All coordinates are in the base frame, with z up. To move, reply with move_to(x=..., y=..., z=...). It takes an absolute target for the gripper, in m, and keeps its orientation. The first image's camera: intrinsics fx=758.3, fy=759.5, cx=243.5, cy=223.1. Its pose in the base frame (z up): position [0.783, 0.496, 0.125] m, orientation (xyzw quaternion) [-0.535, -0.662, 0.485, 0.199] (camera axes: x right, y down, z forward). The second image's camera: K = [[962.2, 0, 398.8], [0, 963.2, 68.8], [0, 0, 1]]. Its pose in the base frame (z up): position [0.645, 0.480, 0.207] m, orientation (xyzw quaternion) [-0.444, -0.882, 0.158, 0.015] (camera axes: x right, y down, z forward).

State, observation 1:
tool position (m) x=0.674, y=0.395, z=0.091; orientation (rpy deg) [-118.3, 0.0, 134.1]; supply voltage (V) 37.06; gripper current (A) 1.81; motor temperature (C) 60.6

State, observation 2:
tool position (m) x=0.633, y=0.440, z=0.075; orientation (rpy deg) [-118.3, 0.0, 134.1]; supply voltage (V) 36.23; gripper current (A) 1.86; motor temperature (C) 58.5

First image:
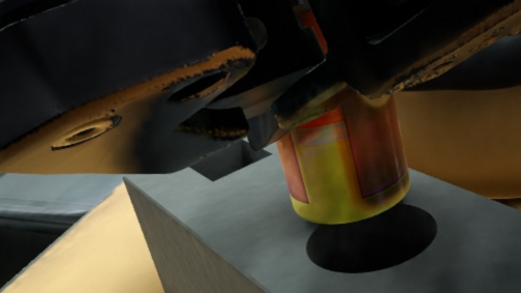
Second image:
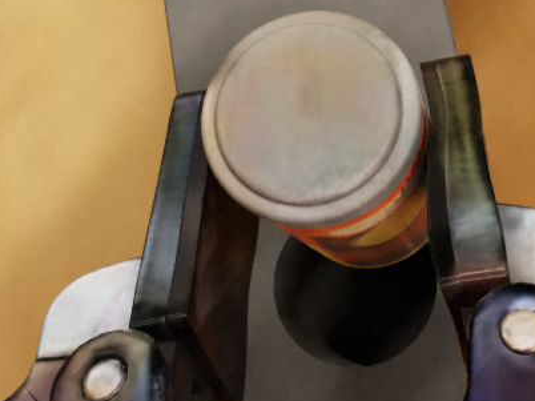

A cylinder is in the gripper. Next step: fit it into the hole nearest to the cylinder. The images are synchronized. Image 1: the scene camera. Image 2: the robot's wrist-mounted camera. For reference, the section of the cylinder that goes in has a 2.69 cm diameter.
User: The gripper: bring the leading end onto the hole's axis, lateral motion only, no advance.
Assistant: move_to(x=0.647, y=0.447, z=0.075)
